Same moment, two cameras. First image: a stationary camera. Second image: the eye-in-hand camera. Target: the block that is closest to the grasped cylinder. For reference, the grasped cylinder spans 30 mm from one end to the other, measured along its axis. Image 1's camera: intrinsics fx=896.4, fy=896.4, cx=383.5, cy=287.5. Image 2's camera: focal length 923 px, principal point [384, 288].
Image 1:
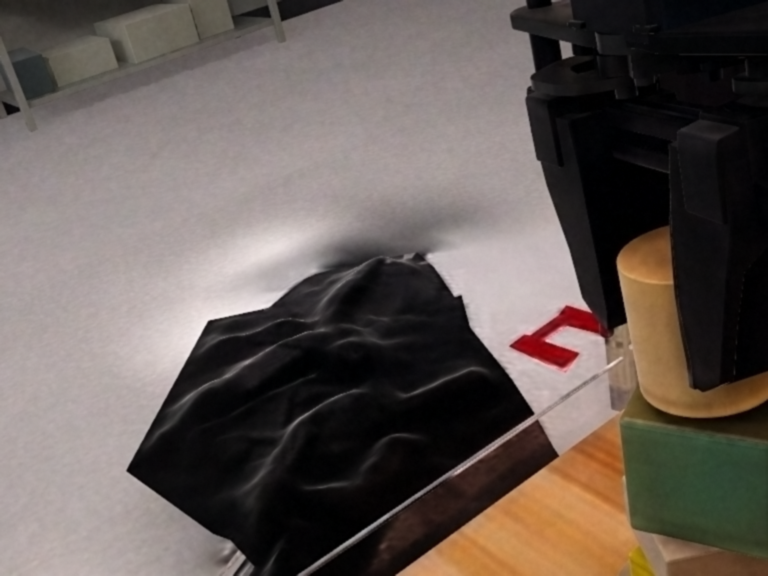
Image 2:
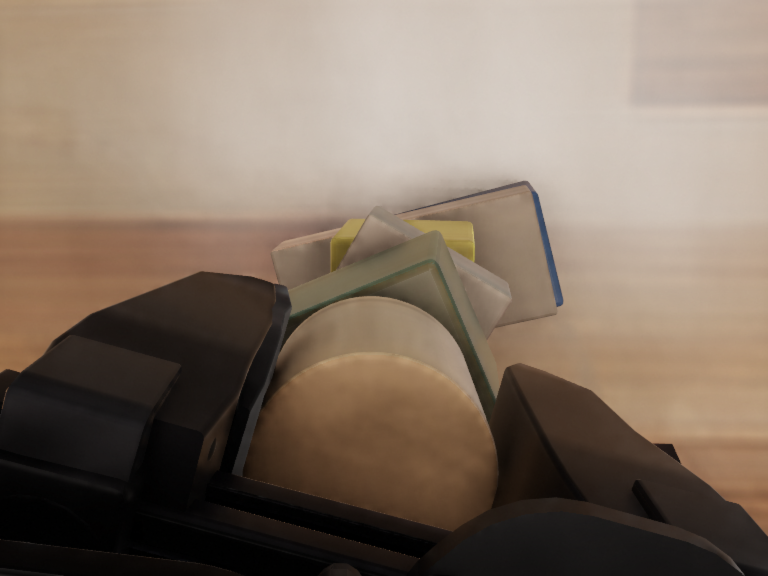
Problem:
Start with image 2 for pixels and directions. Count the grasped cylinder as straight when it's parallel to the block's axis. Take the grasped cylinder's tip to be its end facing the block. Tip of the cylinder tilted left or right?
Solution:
Left
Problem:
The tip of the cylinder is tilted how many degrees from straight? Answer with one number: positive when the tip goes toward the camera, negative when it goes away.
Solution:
-2.2°
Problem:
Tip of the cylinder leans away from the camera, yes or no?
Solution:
Yes
